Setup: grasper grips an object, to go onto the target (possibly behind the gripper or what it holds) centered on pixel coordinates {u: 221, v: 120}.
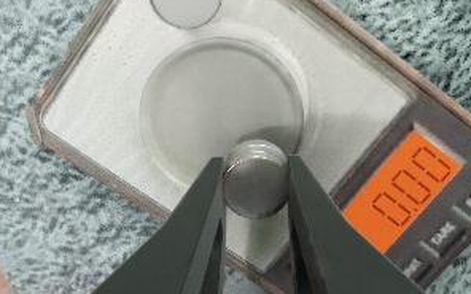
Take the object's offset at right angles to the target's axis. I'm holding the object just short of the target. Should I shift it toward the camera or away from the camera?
I should shift it toward the camera.
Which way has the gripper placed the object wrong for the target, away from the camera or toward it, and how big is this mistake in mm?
Away from the camera, 9 mm.
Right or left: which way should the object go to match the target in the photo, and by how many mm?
Left, 11 mm
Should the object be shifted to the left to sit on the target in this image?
Yes
